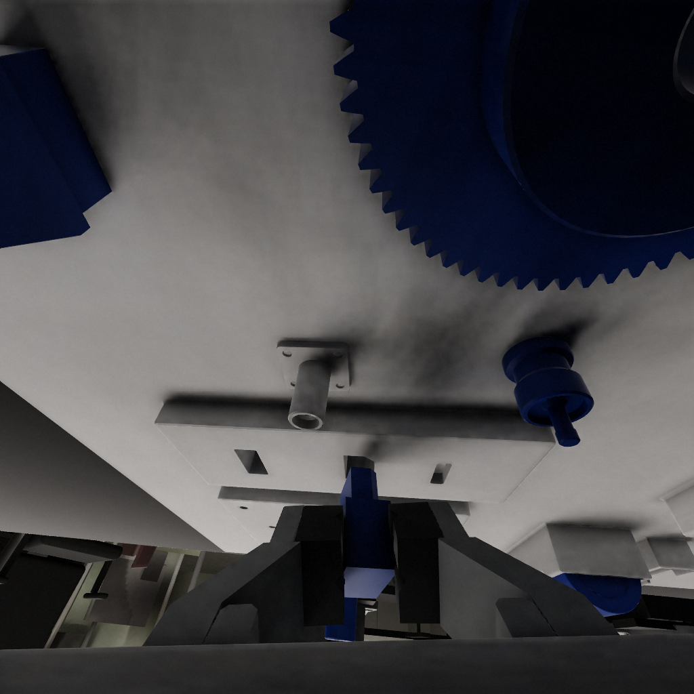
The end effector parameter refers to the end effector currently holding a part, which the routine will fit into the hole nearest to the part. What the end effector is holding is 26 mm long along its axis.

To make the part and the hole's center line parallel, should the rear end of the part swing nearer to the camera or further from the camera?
further
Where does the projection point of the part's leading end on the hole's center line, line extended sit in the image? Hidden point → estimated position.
(358, 491)
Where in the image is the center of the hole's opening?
(359, 468)
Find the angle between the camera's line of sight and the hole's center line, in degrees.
67.1 degrees
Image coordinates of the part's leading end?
(358, 482)
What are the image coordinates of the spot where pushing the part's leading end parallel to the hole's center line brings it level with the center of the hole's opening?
(359, 459)
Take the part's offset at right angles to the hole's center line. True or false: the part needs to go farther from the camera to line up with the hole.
True
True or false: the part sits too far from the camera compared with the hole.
False
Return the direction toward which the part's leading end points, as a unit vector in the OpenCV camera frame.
[-0.01, -0.62, 0.79]
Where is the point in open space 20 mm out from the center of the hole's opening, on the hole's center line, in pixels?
(356, 534)
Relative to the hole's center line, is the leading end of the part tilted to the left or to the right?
left
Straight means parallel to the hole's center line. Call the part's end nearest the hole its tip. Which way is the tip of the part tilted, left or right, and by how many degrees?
Left, 5.0 degrees
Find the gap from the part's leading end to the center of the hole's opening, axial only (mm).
7.5 mm
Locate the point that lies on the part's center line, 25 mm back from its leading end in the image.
(362, 577)
